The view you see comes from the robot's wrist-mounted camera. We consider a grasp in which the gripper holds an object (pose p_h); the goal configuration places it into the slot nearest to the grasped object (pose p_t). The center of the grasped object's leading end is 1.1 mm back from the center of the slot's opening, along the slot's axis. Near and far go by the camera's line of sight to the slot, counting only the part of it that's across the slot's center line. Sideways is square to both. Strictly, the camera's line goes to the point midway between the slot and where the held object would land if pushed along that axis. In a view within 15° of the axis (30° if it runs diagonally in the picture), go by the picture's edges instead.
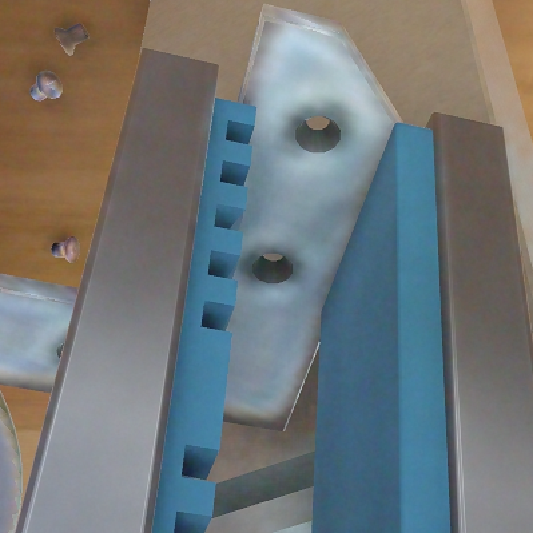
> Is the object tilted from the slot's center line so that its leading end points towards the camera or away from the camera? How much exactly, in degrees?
towards, 2°
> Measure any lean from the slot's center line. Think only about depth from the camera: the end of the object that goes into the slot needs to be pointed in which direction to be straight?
Away from the camera
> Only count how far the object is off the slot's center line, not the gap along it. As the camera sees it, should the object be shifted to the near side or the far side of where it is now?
the near side
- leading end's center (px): (284, 425)
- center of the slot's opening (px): (280, 479)
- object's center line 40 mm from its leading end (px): (27, 150)
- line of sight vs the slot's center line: 44°
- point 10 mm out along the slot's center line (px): (227, 425)
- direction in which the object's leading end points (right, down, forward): [0.50, 0.66, 0.56]
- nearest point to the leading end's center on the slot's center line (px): (275, 473)
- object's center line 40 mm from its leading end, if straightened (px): (35, 155)
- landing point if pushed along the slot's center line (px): (289, 431)
